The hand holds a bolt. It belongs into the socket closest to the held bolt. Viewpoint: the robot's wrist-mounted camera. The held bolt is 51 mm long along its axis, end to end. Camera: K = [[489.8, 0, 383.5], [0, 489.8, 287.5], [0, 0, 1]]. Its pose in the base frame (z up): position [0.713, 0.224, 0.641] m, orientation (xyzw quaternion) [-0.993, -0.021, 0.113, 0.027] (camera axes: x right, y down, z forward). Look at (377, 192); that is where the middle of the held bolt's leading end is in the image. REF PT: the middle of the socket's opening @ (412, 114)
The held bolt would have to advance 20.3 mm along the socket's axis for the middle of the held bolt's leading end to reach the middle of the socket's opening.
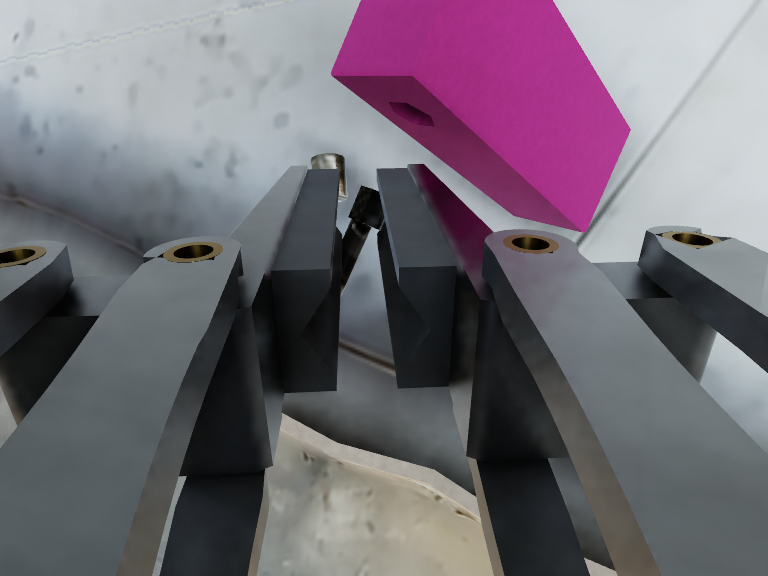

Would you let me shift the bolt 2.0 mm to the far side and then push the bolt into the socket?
Not yet. That move goes the wrong way. Swing the bolt's tail end 3 degrees to the near side, pivoting on its leading end. Move the bolt 2.0 mm to the near side. Then push it straight in.
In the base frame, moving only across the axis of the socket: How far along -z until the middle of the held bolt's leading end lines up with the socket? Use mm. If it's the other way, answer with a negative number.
-1.8
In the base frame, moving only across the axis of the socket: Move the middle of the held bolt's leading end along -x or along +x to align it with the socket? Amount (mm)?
+x, 0.9 mm
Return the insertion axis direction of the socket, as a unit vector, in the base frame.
[0.36, 0.93, 0.00]
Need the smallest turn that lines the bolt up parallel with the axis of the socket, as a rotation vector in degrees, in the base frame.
[-2, 1, 1]
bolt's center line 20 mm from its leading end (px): (346, 266)
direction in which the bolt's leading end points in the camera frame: [0.40, -0.91, -0.08]
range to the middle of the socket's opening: 12.7 cm
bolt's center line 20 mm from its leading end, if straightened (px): (346, 266)
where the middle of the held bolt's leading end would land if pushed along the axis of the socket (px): (410, 116)
